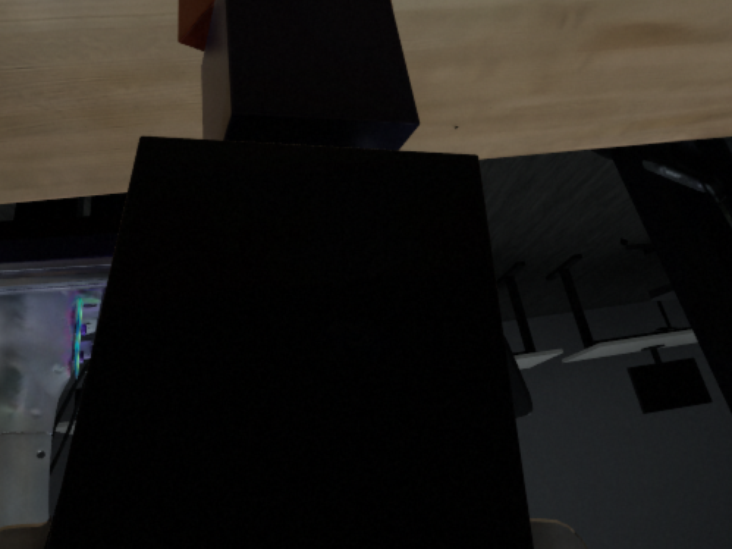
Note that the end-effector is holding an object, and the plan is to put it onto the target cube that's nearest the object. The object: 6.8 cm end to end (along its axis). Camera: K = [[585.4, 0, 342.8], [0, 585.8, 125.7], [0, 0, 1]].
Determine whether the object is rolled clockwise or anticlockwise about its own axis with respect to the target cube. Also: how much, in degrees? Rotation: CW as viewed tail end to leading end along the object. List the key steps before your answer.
Across its leading end, its midline runs from (163, 207) to (437, 220)
Matched to the target cube, that would run from (162, 195) to (428, 230)
So it's rolled about 12° anticlockwise
Answer: Anticlockwise, 12°
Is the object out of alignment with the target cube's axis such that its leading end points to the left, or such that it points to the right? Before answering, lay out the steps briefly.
Leading end at (303, 214)
50 mm back along its center line: (295, 451)
If it were straight, that would be at (329, 449)
The difference has a component of 34.0 px to the left
At about 5.13 px/mm, that's 34.0 / 5.13 = 6.6 mm
Its tail end leans asin(6.6 / 50) = 8° that way, so its leading end points to the right
Answer: Right
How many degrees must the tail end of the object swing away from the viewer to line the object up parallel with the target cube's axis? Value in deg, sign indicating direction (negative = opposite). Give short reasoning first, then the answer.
If it were straight, the object would be seen about 68° from end-on
It's seen about 66° from end-on
Its tail end leans 68 - 66 = 2° toward the viewer, so its leading end points away from the viewer
Answer: 2
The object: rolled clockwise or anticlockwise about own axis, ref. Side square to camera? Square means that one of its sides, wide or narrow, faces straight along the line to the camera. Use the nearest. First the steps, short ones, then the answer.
Across its leading end, its midline runs from (163, 207) to (437, 220)
Square to the camera, that would run from (164, 210) to (439, 217)
So it's rolled about 3° clockwise
Answer: Clockwise
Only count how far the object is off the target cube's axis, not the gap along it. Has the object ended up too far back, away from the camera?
No
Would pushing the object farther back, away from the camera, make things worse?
No
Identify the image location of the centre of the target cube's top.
(305, 165)
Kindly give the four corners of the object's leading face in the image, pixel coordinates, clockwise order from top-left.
(139, 133), (479, 153), (409, 265), (179, 257)
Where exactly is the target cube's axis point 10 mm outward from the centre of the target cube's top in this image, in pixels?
(308, 198)
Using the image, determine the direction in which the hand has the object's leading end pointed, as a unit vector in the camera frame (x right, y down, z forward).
[0.00, -0.84, 0.54]
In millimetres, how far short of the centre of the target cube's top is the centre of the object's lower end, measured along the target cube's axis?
19.9 mm
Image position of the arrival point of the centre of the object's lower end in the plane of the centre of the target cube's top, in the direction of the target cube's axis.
(295, 142)
